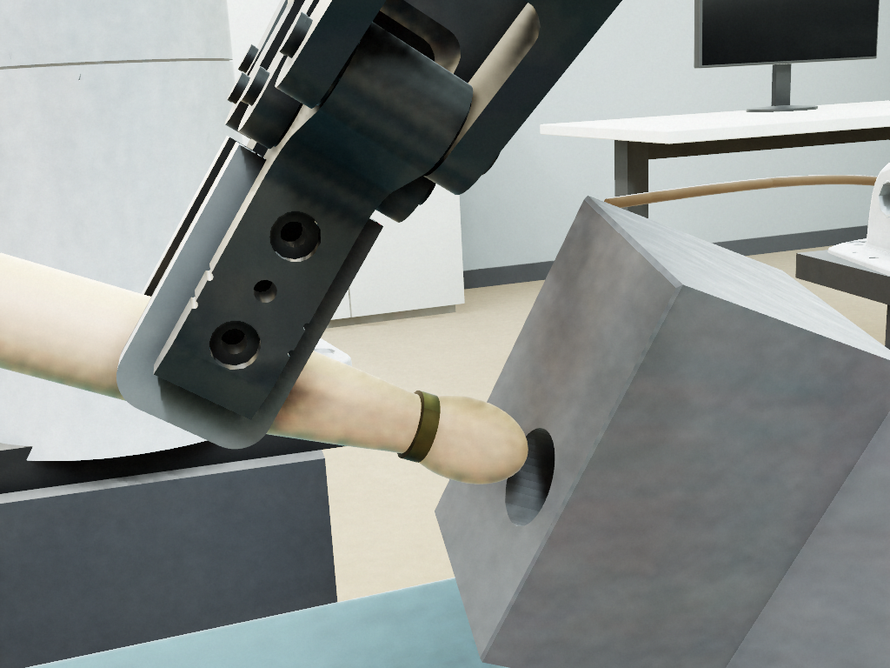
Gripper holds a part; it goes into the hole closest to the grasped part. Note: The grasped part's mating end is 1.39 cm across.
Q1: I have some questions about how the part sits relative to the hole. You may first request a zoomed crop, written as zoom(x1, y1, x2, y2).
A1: zoom(210, 208, 670, 668)
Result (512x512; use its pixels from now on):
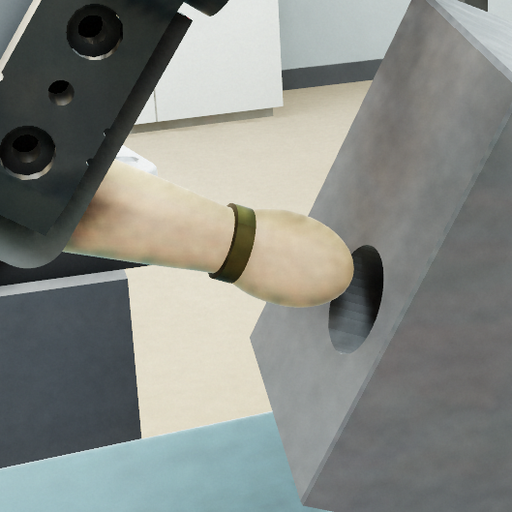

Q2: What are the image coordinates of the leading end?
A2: (349, 275)

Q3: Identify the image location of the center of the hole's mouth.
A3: (354, 299)

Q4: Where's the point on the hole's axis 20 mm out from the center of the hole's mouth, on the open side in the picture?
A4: (232, 266)

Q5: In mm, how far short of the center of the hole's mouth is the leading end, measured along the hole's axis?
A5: 1.4 mm

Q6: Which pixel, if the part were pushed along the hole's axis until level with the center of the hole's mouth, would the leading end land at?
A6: (357, 278)

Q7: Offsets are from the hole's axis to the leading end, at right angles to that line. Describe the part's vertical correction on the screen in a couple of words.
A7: Move it down

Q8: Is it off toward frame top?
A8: Yes

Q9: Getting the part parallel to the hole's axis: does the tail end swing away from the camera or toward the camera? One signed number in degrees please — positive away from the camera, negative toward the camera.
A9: -1

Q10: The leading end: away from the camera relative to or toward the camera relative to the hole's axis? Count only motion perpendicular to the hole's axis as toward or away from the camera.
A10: Away

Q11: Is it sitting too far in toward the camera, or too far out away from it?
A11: Too far out away from it

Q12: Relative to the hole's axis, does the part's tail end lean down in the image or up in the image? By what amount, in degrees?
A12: 0 degrees
